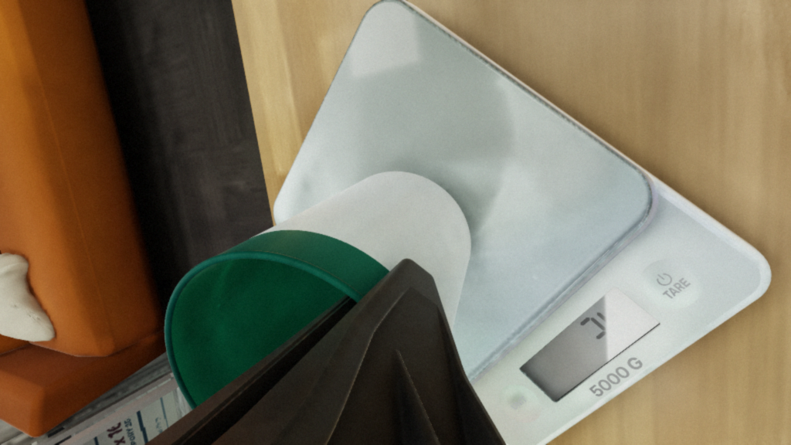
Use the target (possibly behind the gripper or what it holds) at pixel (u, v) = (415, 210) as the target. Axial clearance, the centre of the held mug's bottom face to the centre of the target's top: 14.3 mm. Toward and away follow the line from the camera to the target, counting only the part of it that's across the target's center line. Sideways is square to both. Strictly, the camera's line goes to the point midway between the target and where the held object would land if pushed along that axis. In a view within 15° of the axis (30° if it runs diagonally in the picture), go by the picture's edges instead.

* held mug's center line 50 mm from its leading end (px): (360, 290)
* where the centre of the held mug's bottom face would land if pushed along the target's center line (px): (415, 231)
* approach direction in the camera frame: [0.48, -0.22, 0.85]
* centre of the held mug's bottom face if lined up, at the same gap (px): (401, 216)
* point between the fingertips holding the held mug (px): (401, 273)
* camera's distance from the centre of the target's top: 19.9 cm
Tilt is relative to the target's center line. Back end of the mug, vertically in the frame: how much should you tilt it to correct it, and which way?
10.9°, up
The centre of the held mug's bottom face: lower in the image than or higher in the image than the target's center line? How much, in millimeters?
lower, 9 mm
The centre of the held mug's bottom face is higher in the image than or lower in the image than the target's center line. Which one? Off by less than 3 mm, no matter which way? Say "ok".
lower
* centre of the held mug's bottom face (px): (401, 238)
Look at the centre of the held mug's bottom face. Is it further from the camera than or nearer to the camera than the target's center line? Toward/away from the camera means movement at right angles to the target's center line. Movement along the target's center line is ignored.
further
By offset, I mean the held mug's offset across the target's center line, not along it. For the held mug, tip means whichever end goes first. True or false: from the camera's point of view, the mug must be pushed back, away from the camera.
False
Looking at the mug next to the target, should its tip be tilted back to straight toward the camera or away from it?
Its tip should be tilted back toward the camera.
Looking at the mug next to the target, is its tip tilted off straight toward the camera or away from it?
Its tip is tilted off away from the camera.
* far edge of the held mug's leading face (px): (350, 264)
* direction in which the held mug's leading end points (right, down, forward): [0.31, -0.34, 0.89]
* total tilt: 12.4°
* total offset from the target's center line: 11 mm
